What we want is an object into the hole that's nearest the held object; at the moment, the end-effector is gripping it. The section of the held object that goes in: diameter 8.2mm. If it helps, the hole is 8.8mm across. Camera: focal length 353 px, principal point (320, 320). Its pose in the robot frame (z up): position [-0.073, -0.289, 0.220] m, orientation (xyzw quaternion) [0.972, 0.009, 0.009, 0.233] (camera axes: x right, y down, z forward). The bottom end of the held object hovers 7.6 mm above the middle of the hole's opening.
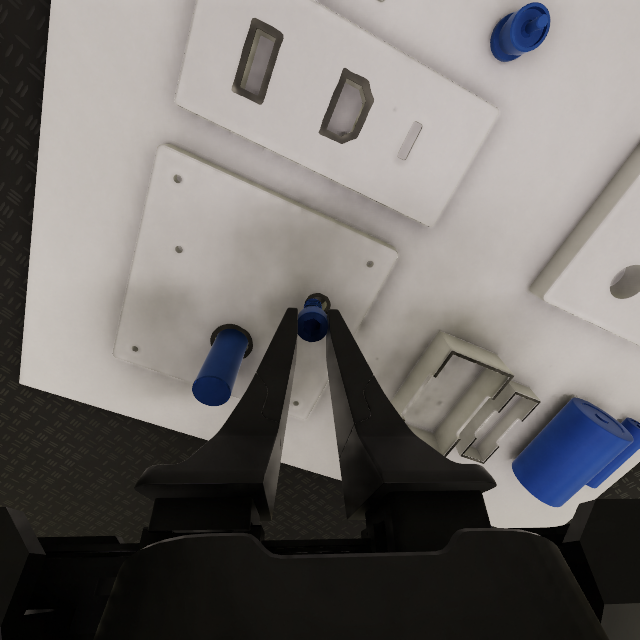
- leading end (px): (312, 306)
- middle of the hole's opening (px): (317, 305)
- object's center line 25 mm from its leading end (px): (312, 324)
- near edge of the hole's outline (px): (317, 296)
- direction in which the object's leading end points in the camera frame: [-0.01, -0.33, 0.94]
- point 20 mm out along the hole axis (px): (318, 324)
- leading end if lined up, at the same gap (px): (317, 311)
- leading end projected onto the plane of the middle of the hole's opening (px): (312, 299)
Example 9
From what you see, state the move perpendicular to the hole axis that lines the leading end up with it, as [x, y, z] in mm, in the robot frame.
[2.4, -2.8, 0.0]
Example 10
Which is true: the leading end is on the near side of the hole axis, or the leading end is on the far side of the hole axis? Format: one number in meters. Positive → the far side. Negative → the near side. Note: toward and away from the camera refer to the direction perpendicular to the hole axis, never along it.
-0.0029
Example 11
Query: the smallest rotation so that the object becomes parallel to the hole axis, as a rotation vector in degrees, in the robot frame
[8, 0, 0]
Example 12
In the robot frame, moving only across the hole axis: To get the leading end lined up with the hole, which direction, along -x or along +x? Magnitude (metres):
+x, 0.0024 m
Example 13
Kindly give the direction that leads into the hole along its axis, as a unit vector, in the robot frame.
[0.00, 0.00, -1.00]
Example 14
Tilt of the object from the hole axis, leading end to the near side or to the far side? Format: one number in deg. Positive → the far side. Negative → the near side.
8
